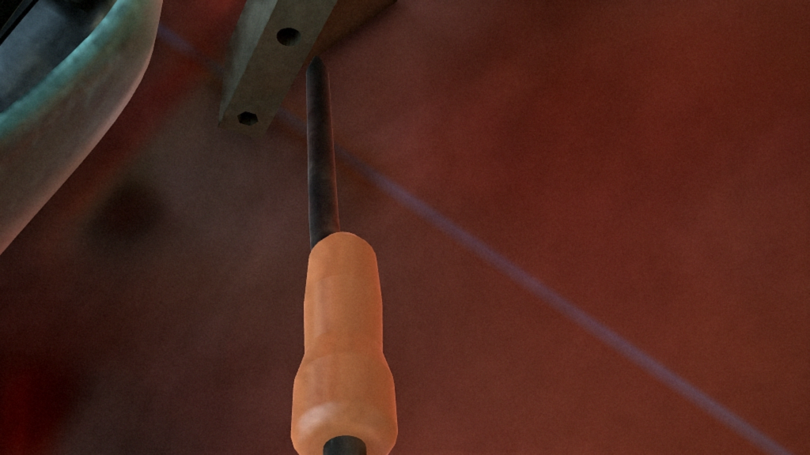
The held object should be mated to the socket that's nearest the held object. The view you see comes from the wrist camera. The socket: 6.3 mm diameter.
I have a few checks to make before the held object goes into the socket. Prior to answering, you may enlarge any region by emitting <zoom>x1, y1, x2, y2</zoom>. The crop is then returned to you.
<zoom>240, 10, 410, 180</zoom>
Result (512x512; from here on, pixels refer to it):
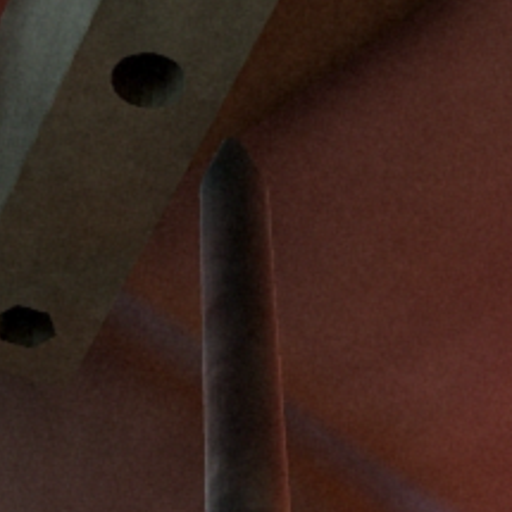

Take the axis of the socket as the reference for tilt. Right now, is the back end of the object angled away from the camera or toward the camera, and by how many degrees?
Toward the camera, 18 degrees

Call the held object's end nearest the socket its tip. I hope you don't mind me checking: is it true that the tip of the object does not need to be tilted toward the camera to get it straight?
No

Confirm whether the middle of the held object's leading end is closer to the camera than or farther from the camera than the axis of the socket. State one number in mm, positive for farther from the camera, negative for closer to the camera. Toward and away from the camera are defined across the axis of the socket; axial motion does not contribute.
3

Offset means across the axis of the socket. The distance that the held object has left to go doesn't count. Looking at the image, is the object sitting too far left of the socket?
No

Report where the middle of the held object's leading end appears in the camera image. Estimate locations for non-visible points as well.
(232, 147)

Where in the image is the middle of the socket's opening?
(148, 81)

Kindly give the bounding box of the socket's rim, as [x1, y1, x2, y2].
[110, 52, 186, 108]

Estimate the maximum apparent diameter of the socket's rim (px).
77

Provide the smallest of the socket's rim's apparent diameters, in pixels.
55

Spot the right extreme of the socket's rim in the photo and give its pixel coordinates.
(186, 83)

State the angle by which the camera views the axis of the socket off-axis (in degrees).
43

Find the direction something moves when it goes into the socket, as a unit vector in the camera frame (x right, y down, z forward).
[-0.04, -0.83, 0.55]

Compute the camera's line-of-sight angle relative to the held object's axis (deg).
26

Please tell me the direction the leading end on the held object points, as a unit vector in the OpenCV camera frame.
[-0.09, -0.62, 0.78]

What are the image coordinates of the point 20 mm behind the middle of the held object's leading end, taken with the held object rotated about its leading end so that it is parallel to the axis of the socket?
(228, 327)

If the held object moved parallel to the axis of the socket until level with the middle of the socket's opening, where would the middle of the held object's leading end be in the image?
(233, 110)
